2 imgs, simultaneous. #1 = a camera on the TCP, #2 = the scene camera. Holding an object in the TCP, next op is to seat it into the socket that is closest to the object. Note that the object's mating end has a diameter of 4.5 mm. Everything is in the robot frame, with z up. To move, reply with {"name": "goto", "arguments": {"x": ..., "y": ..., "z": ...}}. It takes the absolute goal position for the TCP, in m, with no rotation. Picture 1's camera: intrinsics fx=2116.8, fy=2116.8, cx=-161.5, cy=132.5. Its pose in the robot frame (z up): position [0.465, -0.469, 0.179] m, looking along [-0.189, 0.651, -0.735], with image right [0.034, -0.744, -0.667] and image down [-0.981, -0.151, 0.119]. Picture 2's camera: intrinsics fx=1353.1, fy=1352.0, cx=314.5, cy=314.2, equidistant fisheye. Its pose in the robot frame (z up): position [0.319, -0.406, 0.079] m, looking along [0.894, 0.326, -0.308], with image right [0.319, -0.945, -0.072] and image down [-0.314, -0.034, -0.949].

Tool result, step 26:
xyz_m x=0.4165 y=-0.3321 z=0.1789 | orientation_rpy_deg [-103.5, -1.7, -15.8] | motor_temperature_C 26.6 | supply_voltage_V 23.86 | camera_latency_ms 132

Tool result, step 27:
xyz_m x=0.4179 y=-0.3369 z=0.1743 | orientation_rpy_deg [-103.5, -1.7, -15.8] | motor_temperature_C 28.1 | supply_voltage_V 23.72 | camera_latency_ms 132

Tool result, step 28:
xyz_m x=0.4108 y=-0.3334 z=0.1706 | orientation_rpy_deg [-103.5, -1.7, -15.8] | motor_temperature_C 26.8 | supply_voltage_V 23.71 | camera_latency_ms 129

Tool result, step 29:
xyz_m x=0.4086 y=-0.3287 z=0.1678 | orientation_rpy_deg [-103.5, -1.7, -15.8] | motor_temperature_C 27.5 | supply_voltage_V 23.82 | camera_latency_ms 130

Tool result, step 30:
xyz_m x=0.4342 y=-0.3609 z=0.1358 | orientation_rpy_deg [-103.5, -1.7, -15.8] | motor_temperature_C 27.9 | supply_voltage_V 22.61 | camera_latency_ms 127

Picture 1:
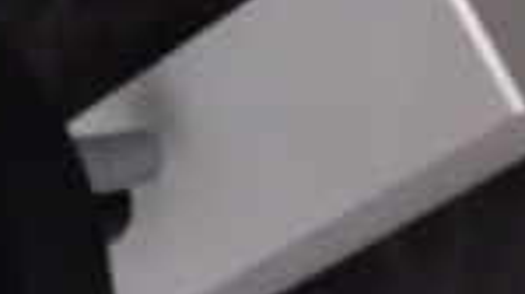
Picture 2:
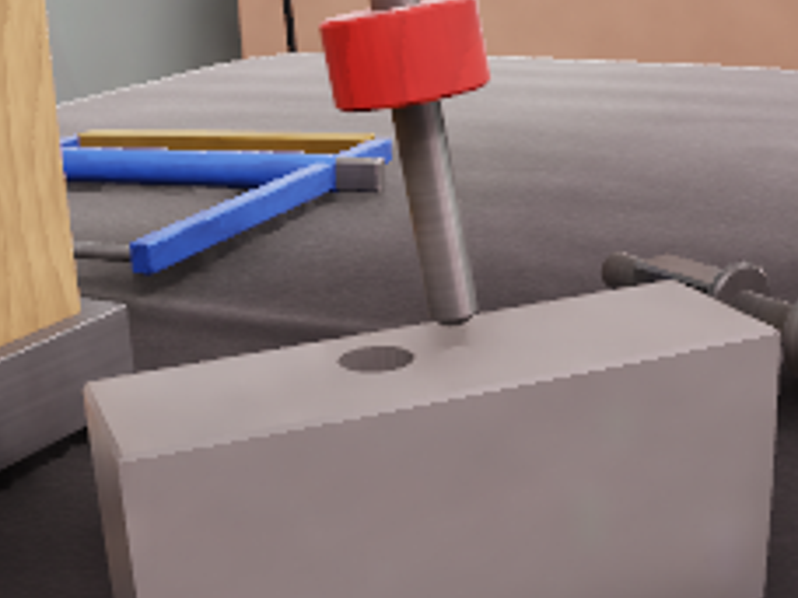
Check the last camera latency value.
127 ms
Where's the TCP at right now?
x=0.4342 y=-0.3609 z=0.1358
